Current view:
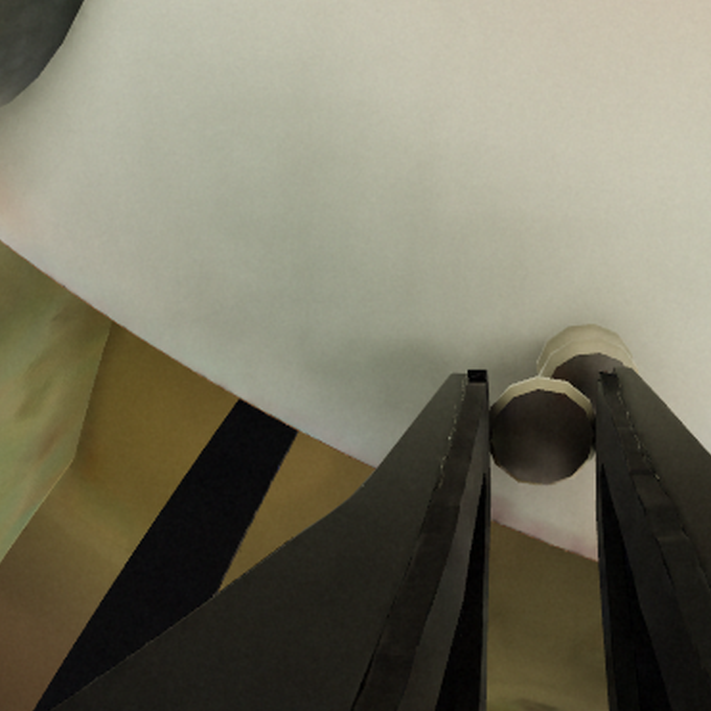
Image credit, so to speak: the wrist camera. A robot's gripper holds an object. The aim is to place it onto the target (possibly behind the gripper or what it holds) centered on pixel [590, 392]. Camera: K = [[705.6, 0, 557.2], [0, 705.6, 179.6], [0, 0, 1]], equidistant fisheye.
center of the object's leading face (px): [542, 428]
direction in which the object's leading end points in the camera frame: [-0.04, 0.05, 1.00]

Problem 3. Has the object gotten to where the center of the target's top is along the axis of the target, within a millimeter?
no
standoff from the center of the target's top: 9 mm
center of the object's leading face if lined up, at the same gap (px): [596, 423]
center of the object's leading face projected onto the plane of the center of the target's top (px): [540, 397]

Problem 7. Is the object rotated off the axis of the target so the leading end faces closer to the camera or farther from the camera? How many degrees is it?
15.3° farther

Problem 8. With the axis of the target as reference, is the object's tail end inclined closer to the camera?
yes
